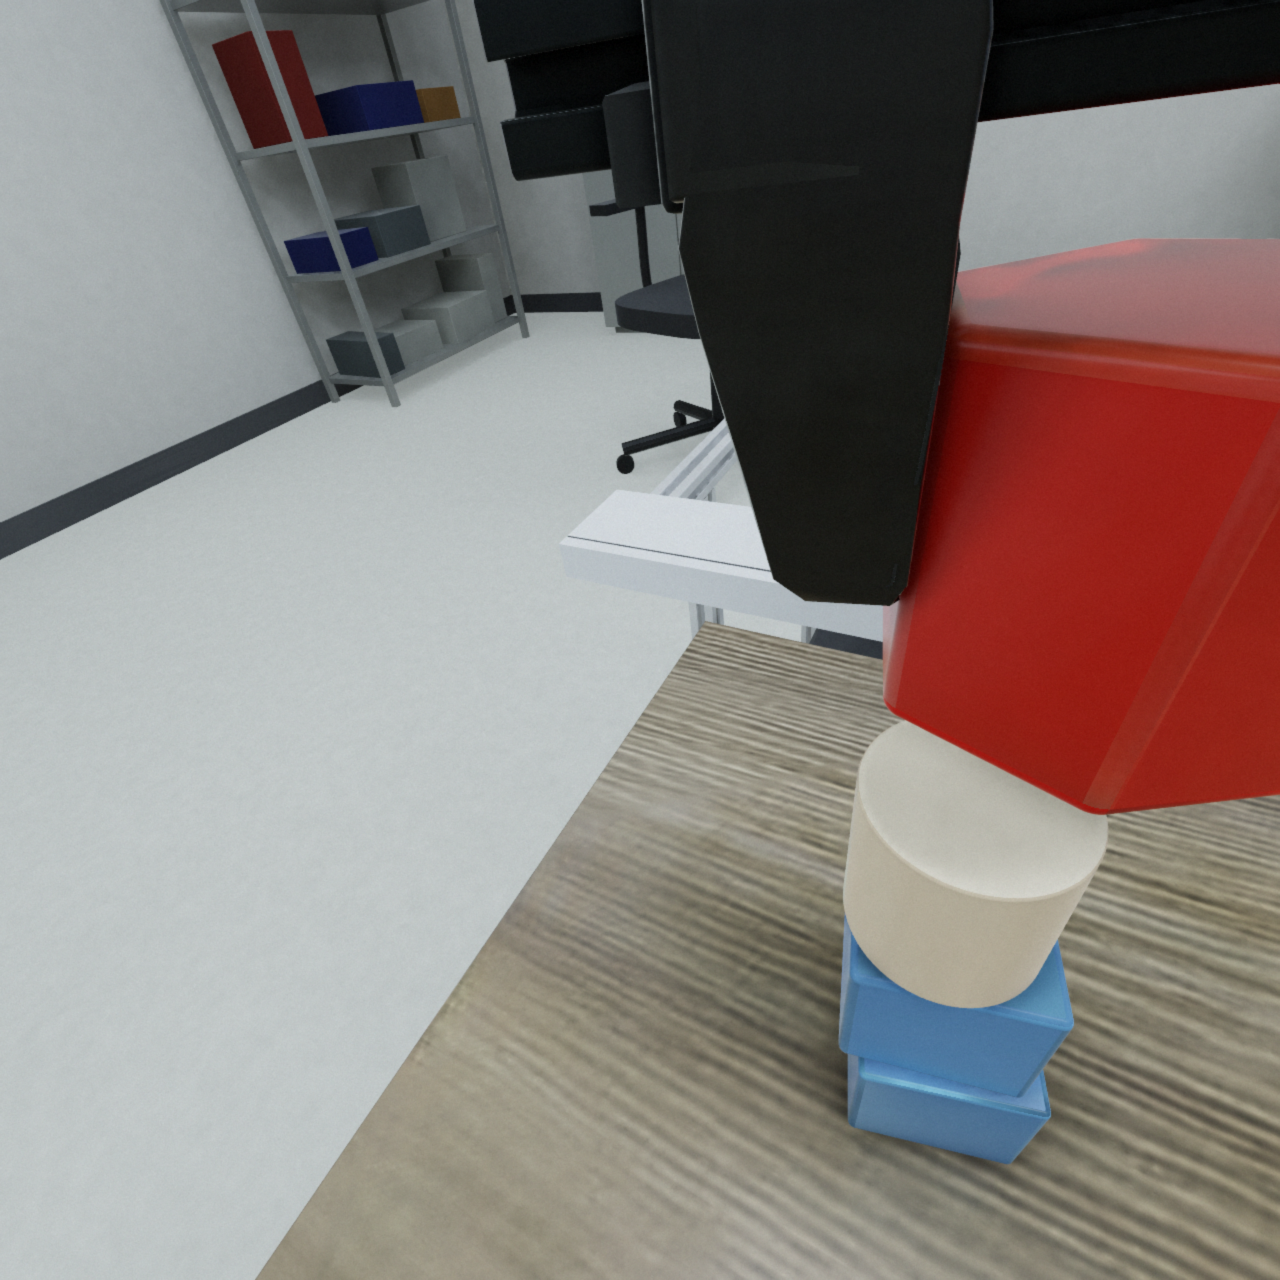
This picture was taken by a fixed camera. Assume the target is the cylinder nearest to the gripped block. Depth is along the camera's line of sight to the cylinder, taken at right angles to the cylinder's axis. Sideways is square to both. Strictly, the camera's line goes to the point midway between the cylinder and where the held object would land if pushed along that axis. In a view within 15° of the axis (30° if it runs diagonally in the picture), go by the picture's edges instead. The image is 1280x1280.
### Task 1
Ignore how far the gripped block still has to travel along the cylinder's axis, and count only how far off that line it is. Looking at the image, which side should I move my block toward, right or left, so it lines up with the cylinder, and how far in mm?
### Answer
Left, 3.9 mm
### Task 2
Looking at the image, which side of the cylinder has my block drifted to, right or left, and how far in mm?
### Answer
Right, 3.9 mm
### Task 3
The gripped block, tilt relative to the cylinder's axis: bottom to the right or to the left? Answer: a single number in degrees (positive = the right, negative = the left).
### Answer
-1
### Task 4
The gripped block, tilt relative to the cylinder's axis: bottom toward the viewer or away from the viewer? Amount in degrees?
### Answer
1° toward
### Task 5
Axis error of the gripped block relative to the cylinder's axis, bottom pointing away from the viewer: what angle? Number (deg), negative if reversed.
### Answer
-1
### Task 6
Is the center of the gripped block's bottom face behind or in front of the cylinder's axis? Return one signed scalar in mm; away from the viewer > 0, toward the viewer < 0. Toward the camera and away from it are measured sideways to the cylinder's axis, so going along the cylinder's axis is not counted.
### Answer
6.1
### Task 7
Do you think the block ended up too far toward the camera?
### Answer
No
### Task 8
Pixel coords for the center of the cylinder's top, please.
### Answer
[975, 792]
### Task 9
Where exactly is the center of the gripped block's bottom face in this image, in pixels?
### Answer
[1054, 676]
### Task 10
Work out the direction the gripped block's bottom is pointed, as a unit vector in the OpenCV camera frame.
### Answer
[0.12, 0.77, 0.62]
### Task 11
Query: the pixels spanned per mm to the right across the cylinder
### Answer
9.0
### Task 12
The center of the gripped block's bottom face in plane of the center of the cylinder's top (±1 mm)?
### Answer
no
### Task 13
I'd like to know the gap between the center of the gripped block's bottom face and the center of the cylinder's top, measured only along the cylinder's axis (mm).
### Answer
16.7
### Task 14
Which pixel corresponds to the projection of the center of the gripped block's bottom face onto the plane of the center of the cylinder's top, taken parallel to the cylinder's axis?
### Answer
[1020, 770]
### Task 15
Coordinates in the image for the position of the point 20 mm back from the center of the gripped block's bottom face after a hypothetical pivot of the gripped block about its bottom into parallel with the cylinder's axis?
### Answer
[1111, 521]
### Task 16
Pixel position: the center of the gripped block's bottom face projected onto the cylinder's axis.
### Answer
[1004, 699]
